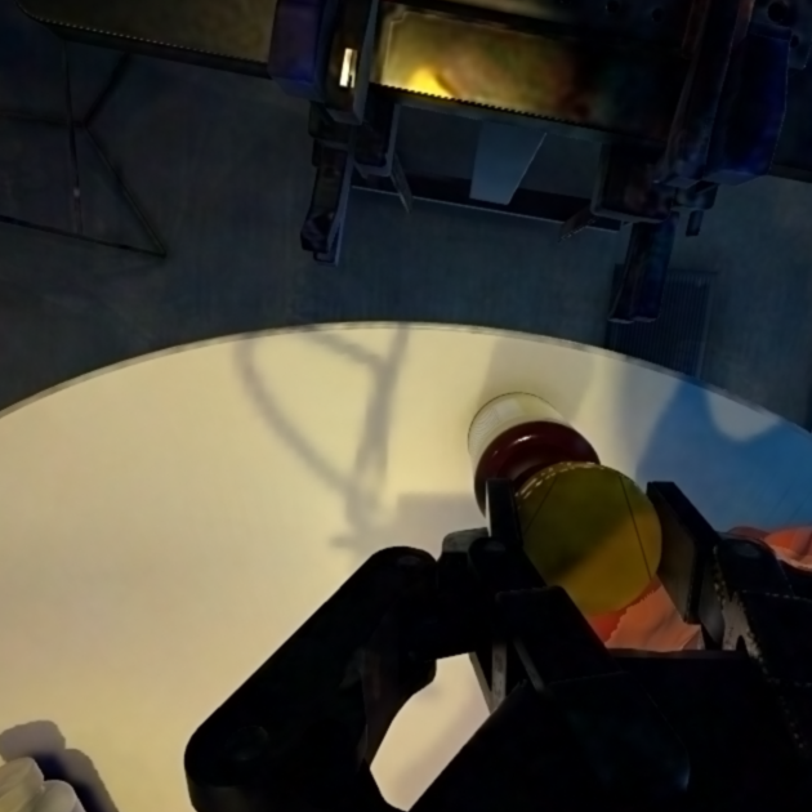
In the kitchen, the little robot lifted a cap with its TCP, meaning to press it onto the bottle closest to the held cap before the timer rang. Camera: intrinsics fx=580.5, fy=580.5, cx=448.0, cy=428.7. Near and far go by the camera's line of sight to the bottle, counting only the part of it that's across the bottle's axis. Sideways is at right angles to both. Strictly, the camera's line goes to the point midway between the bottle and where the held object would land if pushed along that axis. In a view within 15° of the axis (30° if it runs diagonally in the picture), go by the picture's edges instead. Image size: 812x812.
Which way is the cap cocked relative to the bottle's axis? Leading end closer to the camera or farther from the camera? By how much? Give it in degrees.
Farther, 9°

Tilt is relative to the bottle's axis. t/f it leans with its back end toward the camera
true

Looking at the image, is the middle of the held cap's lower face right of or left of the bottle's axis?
Right

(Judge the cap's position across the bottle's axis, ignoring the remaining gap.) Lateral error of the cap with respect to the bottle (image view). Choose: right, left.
Right

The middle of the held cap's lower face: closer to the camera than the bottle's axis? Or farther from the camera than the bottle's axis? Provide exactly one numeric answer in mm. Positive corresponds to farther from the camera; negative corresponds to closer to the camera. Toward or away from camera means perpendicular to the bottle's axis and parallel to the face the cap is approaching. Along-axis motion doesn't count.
-3.0

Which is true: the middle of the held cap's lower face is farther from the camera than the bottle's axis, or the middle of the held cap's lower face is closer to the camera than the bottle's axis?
Closer
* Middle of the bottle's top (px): (551, 509)
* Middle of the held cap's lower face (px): (575, 530)
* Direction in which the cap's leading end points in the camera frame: [0.01, -0.04, 1.00]
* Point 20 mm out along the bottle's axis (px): (562, 531)
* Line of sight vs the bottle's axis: 22°
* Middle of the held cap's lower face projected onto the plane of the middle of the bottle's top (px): (556, 497)
